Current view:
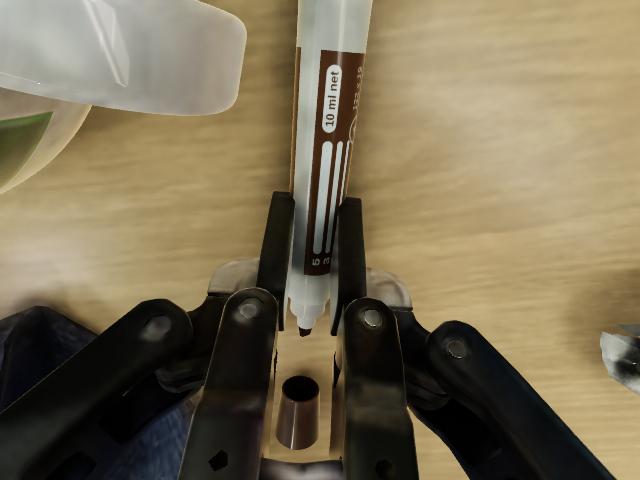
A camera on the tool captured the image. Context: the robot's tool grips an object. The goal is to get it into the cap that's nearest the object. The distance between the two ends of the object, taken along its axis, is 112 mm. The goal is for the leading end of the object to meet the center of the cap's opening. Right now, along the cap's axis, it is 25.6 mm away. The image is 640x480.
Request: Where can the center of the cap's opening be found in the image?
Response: (300, 388)

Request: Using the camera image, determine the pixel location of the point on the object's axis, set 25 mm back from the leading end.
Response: (310, 281)

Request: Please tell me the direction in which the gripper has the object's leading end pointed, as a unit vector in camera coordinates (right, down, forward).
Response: [-0.09, 0.88, 0.46]

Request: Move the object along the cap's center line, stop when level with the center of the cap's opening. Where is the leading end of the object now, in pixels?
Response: (301, 389)

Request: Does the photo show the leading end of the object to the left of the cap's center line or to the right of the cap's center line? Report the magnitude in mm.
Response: 0.3 mm right

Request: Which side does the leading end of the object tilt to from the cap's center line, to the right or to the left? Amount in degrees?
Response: 0°

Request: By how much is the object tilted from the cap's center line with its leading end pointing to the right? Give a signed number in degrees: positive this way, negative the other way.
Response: 0

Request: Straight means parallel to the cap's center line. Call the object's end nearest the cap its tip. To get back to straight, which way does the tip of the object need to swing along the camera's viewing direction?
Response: Toward the camera

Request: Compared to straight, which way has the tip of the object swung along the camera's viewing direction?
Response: Away from the camera

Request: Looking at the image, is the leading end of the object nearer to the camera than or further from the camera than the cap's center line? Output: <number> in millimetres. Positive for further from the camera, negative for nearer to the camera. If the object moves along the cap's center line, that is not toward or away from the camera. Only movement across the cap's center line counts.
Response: -0.4

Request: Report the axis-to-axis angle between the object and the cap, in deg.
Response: 6
